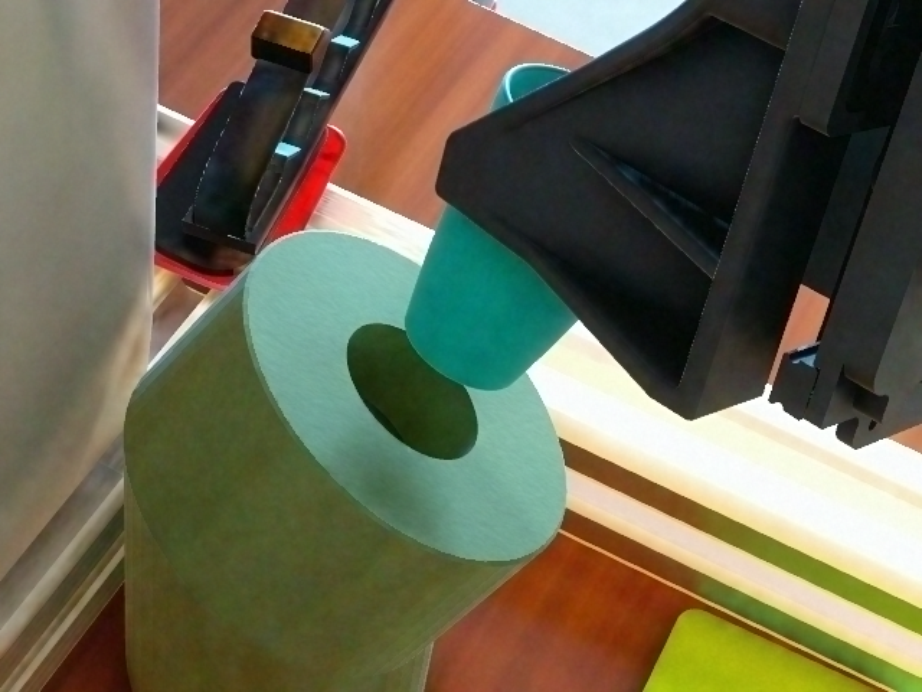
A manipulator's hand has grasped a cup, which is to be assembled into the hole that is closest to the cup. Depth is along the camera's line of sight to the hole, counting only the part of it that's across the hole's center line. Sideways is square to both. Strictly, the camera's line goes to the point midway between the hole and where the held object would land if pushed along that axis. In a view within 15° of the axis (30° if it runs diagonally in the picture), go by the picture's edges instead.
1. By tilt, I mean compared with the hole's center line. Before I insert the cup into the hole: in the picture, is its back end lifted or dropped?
Lifted

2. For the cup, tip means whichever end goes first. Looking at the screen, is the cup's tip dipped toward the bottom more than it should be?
Yes
